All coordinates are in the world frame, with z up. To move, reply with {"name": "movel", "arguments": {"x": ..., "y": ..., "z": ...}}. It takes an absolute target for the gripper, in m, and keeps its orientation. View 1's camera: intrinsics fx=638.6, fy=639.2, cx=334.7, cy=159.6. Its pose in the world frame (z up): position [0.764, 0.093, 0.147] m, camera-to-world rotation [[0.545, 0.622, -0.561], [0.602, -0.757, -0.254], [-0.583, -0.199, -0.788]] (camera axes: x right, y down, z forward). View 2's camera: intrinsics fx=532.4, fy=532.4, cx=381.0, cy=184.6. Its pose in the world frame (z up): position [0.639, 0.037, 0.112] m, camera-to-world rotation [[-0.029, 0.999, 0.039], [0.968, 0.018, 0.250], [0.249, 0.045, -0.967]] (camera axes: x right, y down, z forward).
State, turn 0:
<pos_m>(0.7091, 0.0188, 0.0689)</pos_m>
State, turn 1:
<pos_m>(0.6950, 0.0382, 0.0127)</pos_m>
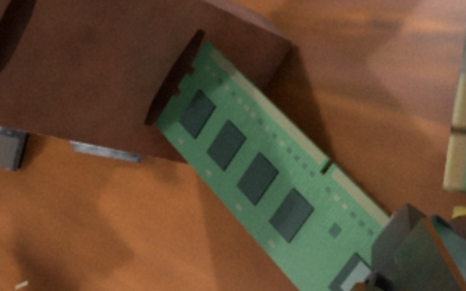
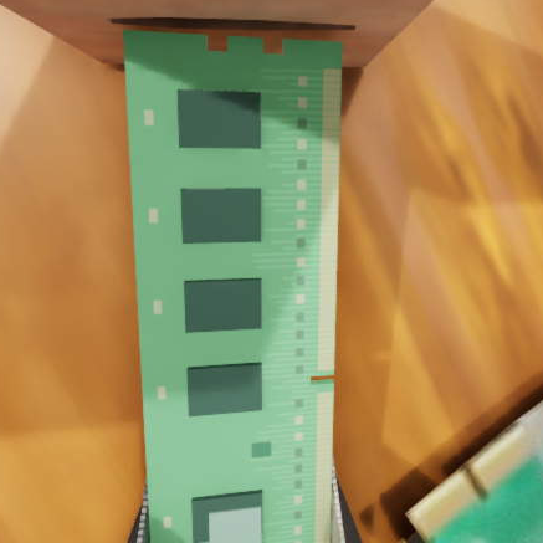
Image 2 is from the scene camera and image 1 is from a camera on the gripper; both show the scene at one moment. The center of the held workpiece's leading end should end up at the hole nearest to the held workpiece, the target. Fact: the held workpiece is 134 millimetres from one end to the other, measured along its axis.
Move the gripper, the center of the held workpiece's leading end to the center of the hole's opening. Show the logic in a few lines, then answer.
Now at (0.6950, 0.0382, 0.0127)
Move by (-0.0010, 0.0001, 0.0020)
x: 0.6950 - 0.0010 = 0.6940
y: 0.0382 + 0.0001 = 0.0383
z: 0.0127 + 0.0020 = 0.0147
So: {"name": "movel", "arguments": {"x": 0.6940, "y": 0.0383, "z": 0.0147}}
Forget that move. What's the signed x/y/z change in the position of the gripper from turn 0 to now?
(-0.0141, 0.0194, -0.0562)
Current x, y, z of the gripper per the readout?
(0.6950, 0.0382, 0.0127)
